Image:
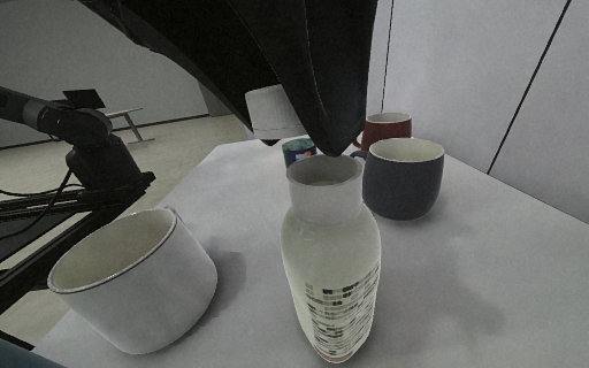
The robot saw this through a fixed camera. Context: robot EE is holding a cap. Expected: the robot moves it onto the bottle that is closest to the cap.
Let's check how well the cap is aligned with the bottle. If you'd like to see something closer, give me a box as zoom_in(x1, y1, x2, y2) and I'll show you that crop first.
zoom_in(230, 10, 430, 210)
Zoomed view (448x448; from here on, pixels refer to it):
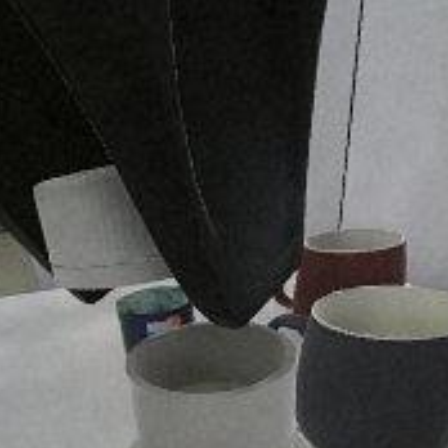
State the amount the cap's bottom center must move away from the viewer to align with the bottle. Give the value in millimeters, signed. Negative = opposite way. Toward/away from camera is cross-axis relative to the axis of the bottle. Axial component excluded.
-11.2
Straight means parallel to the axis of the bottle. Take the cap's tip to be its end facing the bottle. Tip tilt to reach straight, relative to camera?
4° away from the camera.
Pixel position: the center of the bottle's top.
[207, 353]
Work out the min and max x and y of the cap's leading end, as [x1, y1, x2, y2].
[55, 239, 247, 289]
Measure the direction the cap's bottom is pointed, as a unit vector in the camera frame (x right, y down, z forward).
[0.18, 0.88, 0.45]
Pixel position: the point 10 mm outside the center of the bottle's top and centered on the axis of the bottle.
[204, 305]
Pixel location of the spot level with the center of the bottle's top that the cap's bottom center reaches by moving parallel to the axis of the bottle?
[159, 335]
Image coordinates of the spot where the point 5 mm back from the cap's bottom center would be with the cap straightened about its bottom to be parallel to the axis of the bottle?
[146, 235]
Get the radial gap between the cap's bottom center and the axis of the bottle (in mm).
14.8 mm
